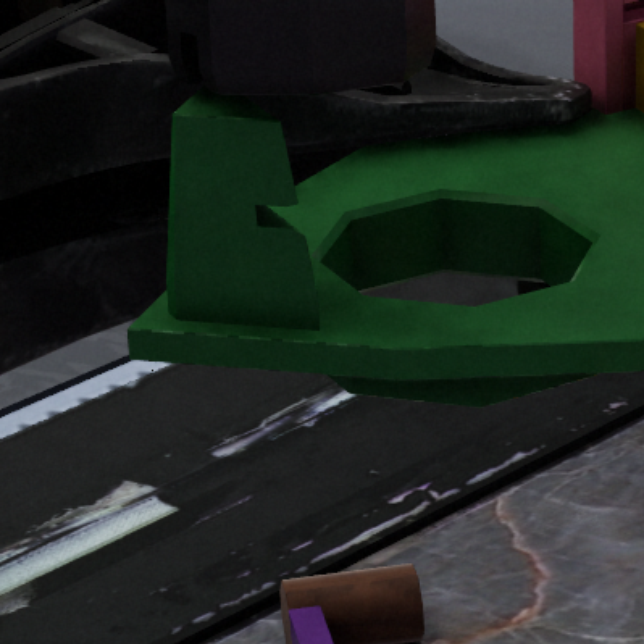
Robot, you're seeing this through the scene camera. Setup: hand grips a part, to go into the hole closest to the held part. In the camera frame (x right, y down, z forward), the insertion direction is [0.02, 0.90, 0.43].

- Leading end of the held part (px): (304, 73)
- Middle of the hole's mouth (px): (458, 246)
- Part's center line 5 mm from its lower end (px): (303, 44)
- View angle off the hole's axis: 66 deg
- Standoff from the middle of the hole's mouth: 38.7 mm
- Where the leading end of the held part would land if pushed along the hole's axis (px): (316, 285)

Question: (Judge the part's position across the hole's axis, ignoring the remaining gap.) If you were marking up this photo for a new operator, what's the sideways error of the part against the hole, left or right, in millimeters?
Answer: Left, 24.8 mm

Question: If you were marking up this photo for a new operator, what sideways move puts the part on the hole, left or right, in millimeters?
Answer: Right, 24.8 mm

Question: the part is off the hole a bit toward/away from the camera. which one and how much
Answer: toward, 13.3 mm

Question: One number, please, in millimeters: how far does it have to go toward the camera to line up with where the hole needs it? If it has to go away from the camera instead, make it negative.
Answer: -13.3 mm

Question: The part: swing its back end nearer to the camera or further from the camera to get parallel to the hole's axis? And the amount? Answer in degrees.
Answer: Nearer, 11 deg

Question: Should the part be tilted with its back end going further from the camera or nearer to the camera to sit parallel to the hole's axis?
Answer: Nearer
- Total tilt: 11 deg
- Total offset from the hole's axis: 28.1 mm
